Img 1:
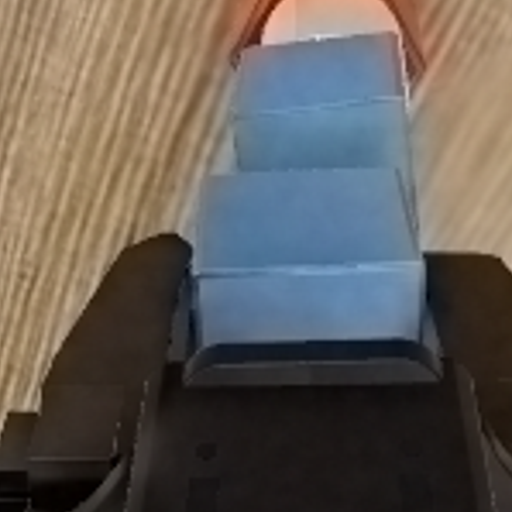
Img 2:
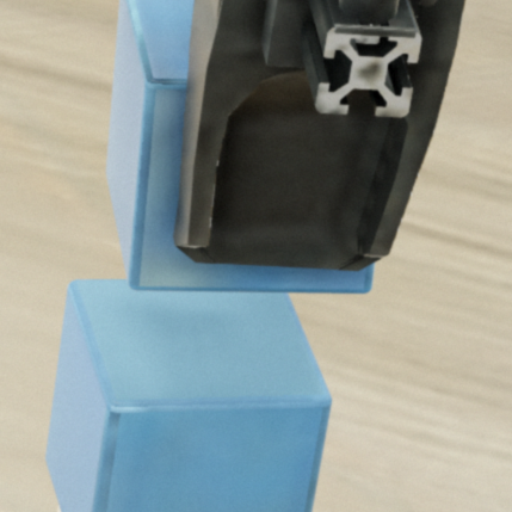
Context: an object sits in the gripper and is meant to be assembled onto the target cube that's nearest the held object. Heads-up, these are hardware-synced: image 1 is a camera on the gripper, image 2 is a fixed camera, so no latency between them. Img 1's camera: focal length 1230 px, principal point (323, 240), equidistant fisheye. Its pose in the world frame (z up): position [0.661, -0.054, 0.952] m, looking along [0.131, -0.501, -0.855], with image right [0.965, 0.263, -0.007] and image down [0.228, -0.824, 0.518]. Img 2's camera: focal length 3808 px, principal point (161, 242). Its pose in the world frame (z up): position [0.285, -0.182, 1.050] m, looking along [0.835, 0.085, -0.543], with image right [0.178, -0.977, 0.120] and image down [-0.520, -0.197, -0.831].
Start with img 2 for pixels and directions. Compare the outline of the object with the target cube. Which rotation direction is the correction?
Counterclockwise

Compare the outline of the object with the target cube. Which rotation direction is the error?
Clockwise

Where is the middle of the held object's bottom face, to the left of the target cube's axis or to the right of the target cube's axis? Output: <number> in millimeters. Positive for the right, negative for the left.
3

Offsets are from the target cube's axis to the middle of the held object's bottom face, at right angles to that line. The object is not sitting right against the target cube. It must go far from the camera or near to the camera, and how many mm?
Far from the camera, by 3 mm.

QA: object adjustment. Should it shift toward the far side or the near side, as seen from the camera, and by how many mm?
Far side, 3 mm

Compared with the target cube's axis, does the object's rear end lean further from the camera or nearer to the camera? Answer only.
further

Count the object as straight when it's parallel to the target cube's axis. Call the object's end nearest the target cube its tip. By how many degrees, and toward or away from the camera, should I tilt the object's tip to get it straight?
3 degrees, away from the camera.

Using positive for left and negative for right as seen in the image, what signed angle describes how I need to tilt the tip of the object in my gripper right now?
3°

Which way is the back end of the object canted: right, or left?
It's canted left.
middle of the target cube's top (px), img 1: (328, 187)
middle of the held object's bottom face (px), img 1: (304, 257)
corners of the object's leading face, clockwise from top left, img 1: (199, 171), (404, 164), (400, 337), (211, 344)
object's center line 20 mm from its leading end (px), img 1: (309, 329)
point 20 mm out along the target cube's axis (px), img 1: (327, 252)
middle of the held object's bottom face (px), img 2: (235, 233)
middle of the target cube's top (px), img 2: (198, 336)
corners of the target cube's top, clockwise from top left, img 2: (65, 275), (283, 271), (337, 400), (108, 406)
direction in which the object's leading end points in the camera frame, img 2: [-0.08, 0.86, 0.50]
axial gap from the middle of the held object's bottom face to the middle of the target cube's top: 18 mm
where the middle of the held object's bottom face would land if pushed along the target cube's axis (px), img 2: (216, 353)
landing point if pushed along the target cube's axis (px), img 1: (306, 197)
